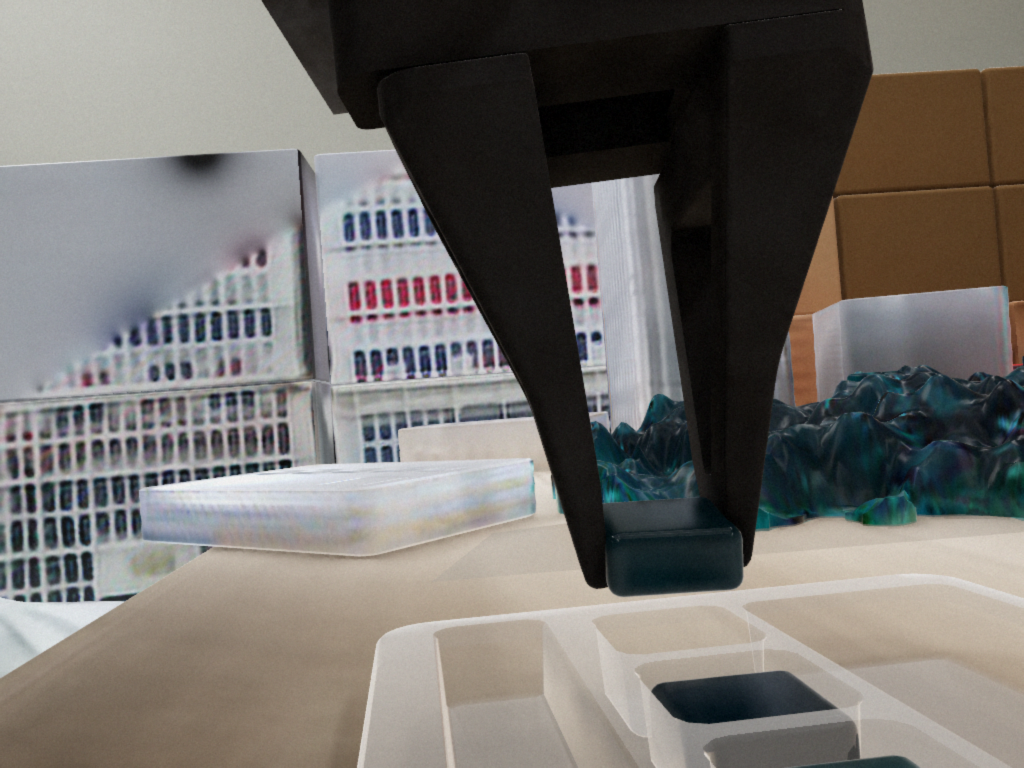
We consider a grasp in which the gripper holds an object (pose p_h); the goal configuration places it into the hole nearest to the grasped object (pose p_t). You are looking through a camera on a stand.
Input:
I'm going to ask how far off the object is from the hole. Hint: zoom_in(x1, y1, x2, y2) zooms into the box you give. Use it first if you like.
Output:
zoom_in(480, 380, 830, 730)
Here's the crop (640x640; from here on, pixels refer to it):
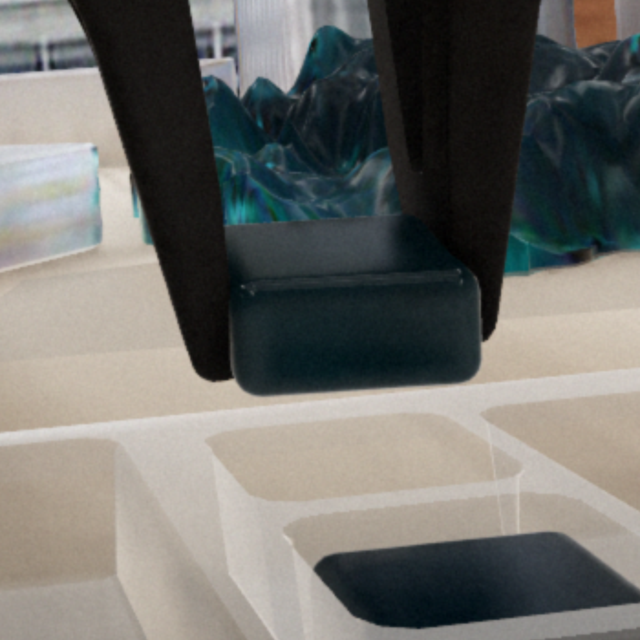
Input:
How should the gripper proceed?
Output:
Swing the object's top 2° left and 8° to the far side, pivoting on its lower end. Twist it 6° counterclockwise, as seen from its top. Shift the object 1 mm right and 2 mm to the near side. Then slide it straight in.
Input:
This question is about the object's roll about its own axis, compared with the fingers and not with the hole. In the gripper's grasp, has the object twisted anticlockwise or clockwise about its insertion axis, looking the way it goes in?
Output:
Anticlockwise
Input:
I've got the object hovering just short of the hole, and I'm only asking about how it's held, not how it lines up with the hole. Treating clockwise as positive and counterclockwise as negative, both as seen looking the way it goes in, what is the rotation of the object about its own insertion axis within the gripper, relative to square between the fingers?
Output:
-2°
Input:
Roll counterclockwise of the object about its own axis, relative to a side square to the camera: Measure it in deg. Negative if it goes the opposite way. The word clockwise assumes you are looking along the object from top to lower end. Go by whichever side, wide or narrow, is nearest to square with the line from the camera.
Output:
+11
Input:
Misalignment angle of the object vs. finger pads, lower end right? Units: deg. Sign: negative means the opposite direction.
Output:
-4
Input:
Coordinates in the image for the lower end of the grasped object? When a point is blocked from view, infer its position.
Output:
[338, 355]
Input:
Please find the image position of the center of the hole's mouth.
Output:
[355, 452]
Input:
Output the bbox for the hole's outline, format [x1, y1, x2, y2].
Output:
[200, 410, 535, 504]
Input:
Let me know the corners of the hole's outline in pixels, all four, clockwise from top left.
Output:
[200, 434], [433, 410], [535, 474], [261, 504]
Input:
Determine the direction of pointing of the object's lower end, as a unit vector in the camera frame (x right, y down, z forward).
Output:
[0.06, 0.99, 0.13]
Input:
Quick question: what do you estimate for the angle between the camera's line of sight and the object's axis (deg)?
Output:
70°
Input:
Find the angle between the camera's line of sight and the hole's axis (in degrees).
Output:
75°
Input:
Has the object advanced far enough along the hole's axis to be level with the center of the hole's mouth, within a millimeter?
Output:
no
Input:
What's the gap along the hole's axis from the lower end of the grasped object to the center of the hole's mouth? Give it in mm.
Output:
8 mm
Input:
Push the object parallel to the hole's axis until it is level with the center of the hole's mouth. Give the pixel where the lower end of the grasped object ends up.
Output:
[345, 446]
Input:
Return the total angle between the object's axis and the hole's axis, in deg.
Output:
9°
